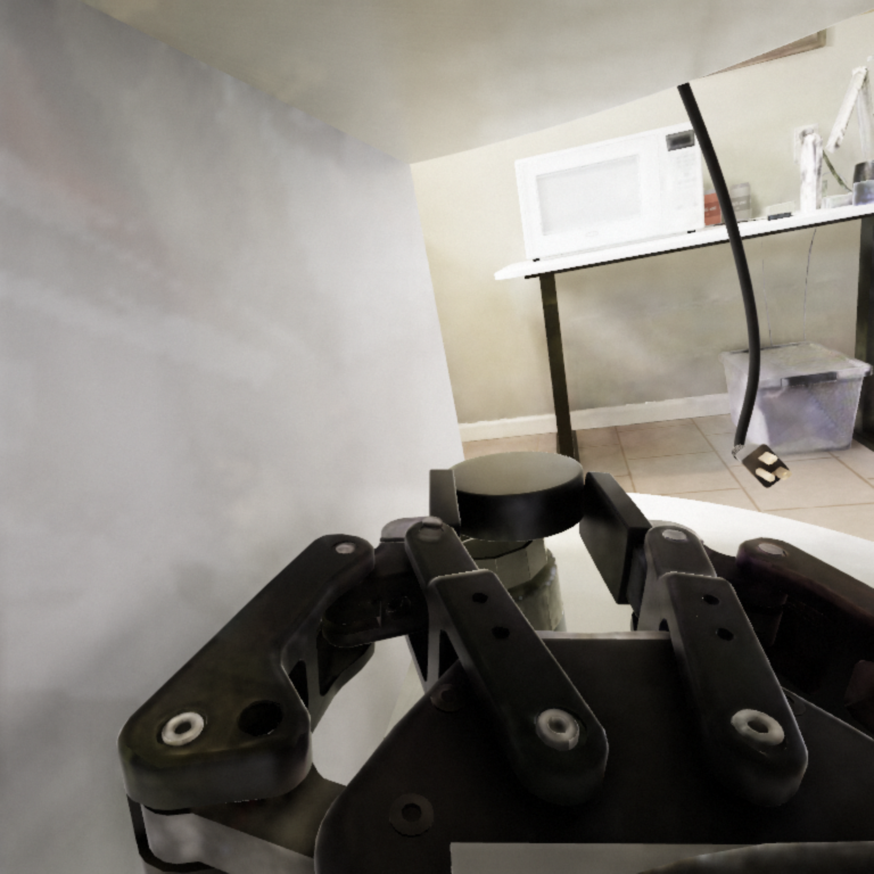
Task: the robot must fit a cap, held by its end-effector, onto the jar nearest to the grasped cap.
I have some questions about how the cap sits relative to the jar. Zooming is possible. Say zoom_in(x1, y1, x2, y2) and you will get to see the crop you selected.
zoom_in(340, 390, 630, 680)
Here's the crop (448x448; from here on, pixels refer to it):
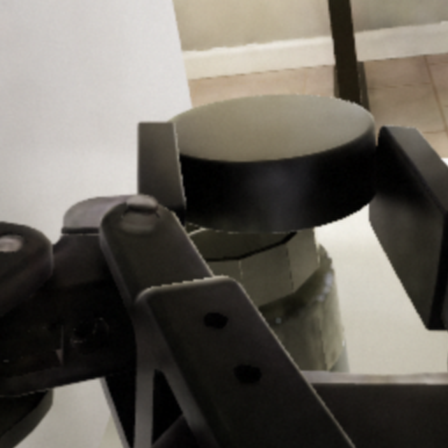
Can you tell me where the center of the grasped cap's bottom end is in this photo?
(268, 189)
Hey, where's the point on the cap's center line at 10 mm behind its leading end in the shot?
(264, 144)
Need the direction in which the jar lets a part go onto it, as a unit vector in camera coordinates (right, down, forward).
[0.18, 0.94, 0.30]
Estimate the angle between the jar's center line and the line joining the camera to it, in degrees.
63 degrees
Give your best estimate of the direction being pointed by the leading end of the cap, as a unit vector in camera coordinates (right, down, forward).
[0.12, 0.96, 0.24]
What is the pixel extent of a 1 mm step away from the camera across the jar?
2.2
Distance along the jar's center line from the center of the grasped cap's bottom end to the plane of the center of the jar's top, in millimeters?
4.5 mm
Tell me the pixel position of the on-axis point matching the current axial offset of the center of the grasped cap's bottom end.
(219, 195)
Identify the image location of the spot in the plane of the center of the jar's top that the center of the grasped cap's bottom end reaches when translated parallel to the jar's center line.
(271, 209)
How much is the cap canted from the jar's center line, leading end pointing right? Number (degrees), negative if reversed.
-3
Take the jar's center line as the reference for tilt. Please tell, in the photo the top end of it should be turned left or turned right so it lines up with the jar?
left
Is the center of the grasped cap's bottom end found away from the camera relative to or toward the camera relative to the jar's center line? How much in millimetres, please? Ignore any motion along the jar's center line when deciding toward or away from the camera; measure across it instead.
Toward, 0.8 mm
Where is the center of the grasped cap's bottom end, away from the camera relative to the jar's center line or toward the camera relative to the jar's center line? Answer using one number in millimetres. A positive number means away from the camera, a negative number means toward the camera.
-0.8
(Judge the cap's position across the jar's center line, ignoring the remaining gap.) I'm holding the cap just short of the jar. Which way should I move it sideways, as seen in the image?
Left.
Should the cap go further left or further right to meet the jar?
left
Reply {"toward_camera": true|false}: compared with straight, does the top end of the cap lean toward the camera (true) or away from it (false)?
{"toward_camera": false}
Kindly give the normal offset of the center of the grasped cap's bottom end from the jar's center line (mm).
10.3 mm
